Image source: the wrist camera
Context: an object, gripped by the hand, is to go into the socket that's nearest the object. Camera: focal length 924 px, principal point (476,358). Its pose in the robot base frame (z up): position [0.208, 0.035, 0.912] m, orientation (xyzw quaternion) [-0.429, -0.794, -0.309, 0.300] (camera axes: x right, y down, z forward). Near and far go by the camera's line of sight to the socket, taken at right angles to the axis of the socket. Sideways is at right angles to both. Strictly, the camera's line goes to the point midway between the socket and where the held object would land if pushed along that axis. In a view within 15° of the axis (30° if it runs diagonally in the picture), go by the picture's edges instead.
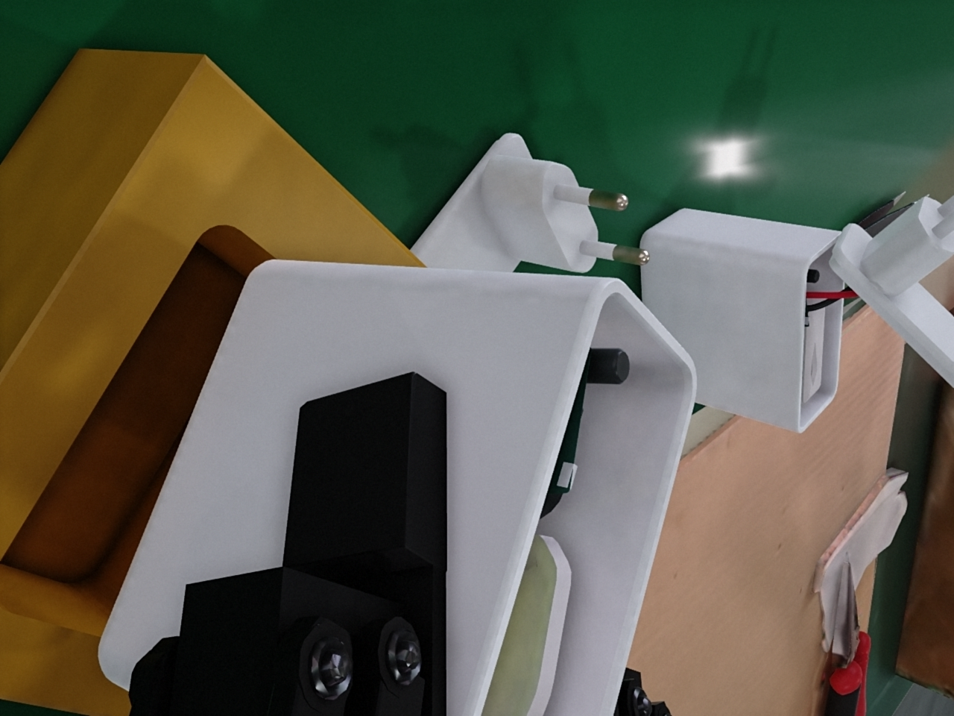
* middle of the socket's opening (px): (188,441)

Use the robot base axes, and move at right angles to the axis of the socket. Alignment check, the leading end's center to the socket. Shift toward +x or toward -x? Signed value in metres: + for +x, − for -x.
-0.001

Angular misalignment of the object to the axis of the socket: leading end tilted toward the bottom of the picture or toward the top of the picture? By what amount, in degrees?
8.6° down
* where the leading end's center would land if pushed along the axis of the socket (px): (189,445)

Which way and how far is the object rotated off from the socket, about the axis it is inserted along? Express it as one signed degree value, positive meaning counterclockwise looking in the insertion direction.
+3.9°

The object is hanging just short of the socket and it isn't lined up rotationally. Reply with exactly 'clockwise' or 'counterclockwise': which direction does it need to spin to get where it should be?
clockwise

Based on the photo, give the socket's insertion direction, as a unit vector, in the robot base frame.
[0.00, 0.00, -1.00]
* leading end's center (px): (253,480)
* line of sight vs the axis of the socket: 36.9°

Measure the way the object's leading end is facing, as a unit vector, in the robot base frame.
[0.15, 0.00, -0.99]

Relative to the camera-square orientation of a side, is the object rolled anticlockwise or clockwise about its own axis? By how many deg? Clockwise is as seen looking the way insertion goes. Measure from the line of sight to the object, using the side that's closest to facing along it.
4.8° clockwise
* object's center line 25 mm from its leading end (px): (381,515)
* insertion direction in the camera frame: [-0.74, -0.23, 0.63]

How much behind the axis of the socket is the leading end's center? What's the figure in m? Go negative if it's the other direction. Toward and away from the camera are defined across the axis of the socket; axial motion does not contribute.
+0.001
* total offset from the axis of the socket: 0.001 m
